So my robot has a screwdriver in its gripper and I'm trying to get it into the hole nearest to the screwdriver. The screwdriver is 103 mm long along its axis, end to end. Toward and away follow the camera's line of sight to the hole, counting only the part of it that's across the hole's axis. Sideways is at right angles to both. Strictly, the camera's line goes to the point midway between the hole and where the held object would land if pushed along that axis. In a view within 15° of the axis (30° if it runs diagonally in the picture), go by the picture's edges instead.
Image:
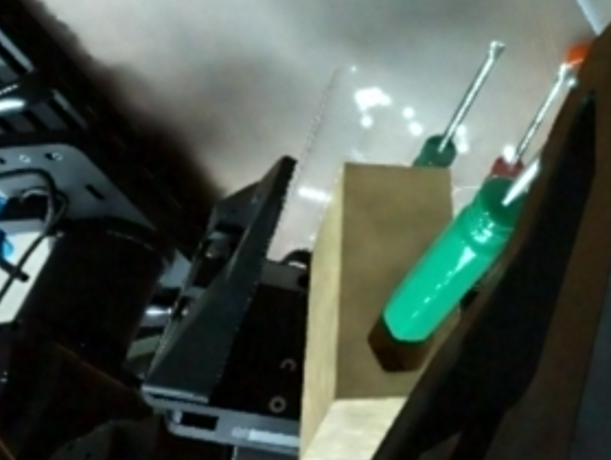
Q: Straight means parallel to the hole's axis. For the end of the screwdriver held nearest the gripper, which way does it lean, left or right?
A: right
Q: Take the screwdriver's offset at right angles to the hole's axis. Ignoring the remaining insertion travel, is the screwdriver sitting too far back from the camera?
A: No.
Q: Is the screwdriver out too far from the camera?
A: No
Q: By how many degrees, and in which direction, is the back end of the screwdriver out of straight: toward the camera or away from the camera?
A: 4°, away from the camera
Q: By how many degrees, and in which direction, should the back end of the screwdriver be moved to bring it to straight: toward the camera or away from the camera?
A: 4°, toward the camera
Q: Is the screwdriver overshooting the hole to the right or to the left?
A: left
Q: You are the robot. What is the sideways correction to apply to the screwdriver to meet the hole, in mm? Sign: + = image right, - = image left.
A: +1.3 mm
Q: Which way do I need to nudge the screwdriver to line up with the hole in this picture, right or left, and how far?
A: Right, 1.3 mm
